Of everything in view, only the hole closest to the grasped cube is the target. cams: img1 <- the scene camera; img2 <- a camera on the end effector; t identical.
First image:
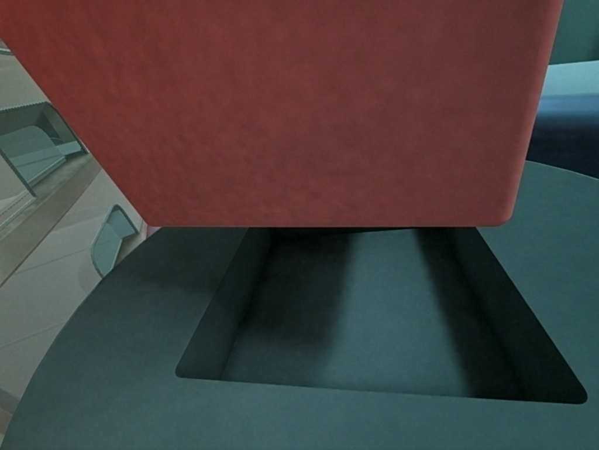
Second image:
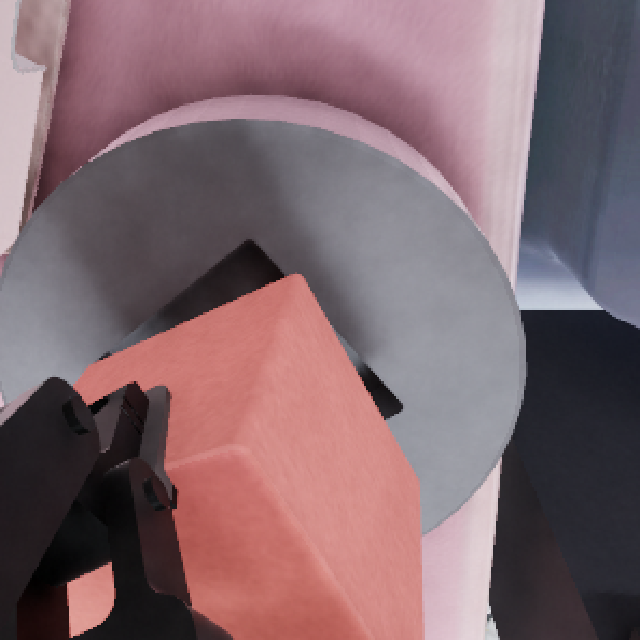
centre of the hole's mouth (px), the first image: (346, 254)
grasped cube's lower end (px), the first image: (323, 145)
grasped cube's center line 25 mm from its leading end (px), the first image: (298, 37)
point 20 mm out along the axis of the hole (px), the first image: (338, 195)
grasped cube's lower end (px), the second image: (246, 421)
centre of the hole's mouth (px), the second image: (237, 389)
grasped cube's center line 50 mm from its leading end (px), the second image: (200, 554)
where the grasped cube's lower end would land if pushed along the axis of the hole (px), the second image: (255, 366)
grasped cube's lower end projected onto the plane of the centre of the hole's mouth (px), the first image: (336, 234)

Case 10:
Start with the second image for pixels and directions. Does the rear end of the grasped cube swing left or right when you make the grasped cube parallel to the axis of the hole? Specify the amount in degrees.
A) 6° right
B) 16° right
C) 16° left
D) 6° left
A

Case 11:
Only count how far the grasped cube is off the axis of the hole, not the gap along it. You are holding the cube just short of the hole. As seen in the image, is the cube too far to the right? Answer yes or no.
Yes

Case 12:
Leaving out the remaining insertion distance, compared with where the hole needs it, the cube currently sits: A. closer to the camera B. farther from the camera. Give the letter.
A

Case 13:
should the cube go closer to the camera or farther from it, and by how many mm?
farther from the camera, 9.9 mm

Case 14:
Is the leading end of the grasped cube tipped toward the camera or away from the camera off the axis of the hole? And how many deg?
toward, 1°

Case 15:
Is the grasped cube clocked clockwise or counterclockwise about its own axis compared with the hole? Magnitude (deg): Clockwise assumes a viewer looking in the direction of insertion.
clockwise, 11°

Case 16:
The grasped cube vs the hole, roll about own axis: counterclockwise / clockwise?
clockwise

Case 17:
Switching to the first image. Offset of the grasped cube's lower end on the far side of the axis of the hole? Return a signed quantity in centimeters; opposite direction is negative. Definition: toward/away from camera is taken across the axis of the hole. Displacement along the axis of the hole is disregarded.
+1.06
